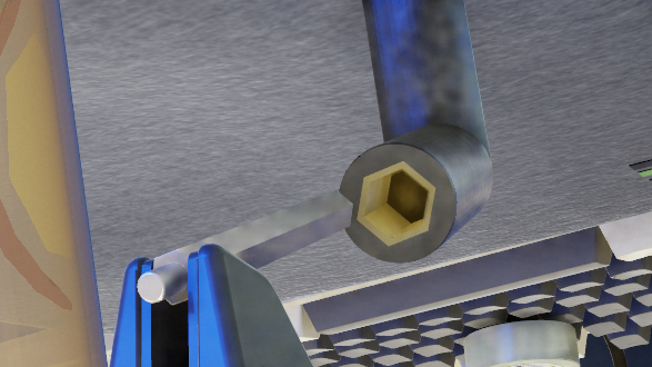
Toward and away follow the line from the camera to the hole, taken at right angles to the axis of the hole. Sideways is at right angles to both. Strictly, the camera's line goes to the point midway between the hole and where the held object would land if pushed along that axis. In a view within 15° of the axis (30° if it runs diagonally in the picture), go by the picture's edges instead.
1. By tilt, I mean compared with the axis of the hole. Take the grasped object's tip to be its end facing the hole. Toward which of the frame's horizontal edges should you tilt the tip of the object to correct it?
Toward the top edge
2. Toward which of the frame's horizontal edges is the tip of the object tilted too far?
Toward the bottom edge
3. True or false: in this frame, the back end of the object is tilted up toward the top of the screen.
True
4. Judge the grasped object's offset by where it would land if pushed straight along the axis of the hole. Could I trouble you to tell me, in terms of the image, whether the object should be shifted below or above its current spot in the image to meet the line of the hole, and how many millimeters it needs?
Below, 3.2 mm
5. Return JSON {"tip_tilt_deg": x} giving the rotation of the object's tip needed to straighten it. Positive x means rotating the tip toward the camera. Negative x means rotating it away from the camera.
{"tip_tilt_deg": -3}
